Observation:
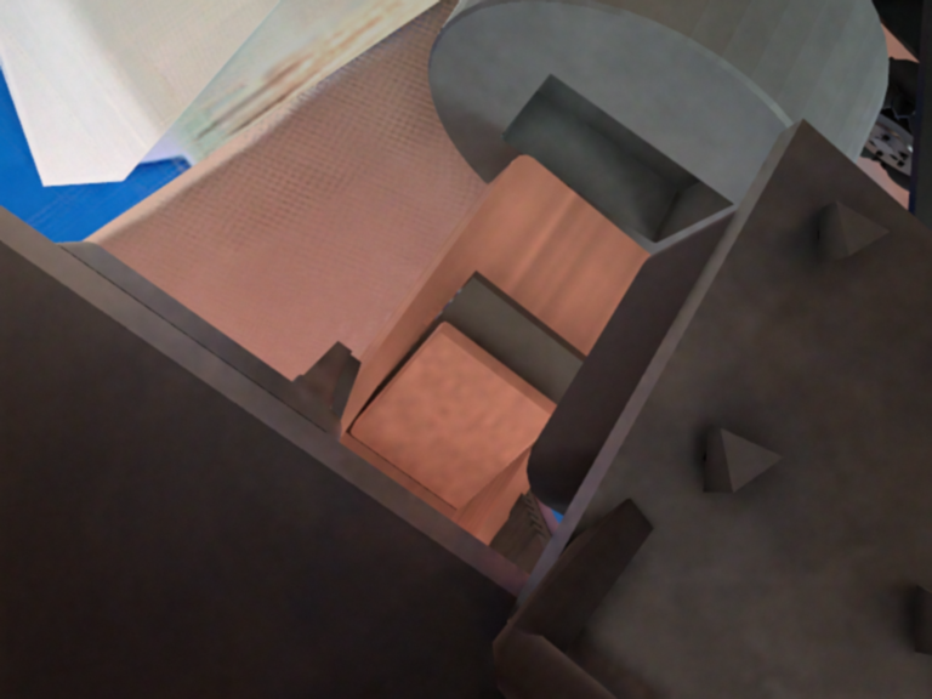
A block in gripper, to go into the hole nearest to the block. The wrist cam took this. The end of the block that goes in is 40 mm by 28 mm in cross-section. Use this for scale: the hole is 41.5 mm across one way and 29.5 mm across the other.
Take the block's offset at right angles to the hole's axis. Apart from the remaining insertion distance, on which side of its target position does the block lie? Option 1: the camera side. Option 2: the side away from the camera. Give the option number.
2
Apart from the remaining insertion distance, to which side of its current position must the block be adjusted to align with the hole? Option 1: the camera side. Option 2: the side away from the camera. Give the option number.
1
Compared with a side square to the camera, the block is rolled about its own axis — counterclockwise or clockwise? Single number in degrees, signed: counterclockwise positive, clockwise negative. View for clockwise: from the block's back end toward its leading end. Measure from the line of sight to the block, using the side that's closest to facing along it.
-12
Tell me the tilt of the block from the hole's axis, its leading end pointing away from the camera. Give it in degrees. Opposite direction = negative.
1
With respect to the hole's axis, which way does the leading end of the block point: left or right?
Right
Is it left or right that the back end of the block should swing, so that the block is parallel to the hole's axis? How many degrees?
5° right
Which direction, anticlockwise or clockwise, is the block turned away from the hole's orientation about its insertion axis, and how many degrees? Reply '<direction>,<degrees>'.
clockwise,2
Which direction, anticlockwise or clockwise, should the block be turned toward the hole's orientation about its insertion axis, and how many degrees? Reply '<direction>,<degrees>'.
anticlockwise,2
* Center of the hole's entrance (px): (608, 168)
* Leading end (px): (568, 226)
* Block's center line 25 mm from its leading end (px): (509, 313)
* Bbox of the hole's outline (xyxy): [499, 73, 734, 243]
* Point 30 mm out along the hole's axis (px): (539, 293)
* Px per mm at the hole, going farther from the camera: 2.6
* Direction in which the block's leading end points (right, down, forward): [0.55, -0.80, 0.25]
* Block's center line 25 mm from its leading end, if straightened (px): (517, 318)
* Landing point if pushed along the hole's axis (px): (576, 211)
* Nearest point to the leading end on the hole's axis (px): (599, 185)
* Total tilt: 5°
